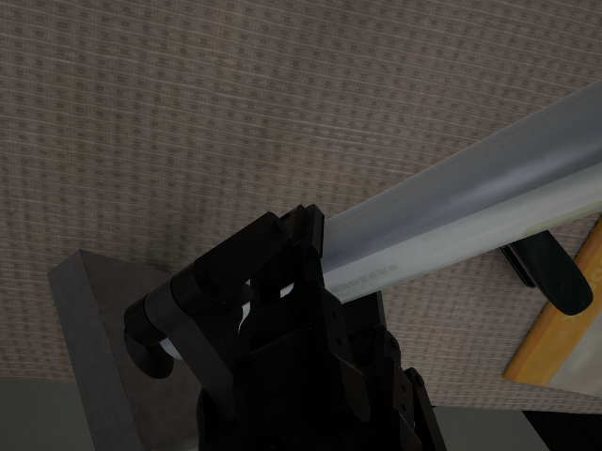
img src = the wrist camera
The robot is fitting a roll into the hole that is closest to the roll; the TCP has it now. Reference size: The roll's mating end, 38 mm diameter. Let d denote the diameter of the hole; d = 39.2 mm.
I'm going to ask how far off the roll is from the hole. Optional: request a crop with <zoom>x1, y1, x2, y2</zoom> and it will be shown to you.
<zoom>90, 260, 220, 390</zoom>
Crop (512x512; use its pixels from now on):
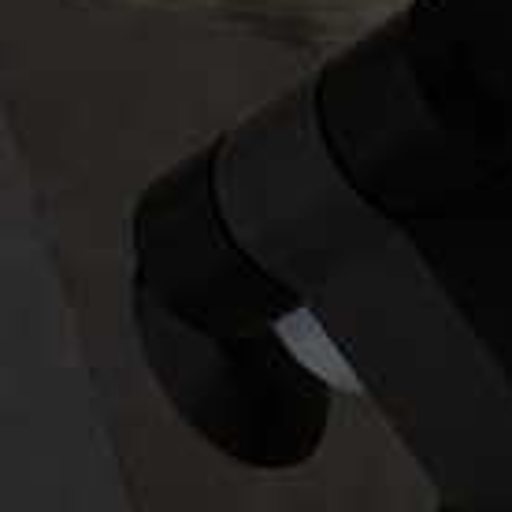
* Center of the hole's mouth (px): (235, 345)
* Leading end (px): (361, 267)
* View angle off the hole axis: 57°
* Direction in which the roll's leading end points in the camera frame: [-0.75, 0.39, 0.54]
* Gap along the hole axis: 17.8 mm
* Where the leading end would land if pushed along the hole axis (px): (271, 329)
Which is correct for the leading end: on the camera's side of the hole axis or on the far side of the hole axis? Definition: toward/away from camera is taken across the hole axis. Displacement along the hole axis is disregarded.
Far side
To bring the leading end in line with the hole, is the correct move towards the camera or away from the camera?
Towards
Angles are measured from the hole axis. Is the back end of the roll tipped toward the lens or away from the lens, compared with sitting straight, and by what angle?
Toward the lens, 24°
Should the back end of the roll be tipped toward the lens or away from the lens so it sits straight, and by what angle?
Away from the lens, 24°
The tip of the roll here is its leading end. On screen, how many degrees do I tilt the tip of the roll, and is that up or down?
7°, down
